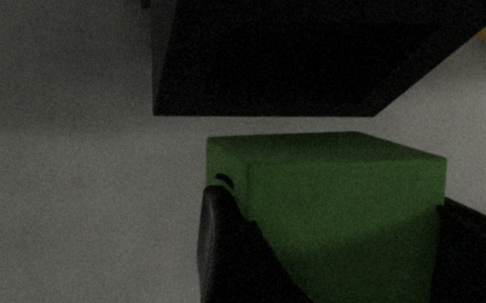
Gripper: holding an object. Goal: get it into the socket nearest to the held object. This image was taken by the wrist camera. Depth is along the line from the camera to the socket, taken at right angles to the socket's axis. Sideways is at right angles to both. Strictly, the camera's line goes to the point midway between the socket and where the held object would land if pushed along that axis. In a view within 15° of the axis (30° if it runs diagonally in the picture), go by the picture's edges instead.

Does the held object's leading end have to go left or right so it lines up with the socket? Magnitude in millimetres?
0.3 mm right
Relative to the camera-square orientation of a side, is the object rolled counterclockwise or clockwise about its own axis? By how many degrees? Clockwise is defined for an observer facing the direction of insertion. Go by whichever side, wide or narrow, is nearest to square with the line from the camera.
22° clockwise
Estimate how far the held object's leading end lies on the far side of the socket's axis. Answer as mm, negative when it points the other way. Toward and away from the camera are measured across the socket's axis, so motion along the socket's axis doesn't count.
0.5
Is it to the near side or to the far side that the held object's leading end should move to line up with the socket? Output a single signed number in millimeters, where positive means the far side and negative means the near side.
-0.5
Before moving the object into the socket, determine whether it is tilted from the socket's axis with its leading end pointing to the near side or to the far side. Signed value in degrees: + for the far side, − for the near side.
-26
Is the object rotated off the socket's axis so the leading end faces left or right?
right
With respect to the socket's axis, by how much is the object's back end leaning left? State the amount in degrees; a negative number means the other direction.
8
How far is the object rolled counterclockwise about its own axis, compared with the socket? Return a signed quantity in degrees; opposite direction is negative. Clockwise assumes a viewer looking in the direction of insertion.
-1
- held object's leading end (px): (311, 144)
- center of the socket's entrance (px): (303, 68)
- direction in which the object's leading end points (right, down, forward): [-0.03, -0.99, -0.13]
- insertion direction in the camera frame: [0.01, -0.94, 0.34]
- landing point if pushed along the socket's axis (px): (302, 69)
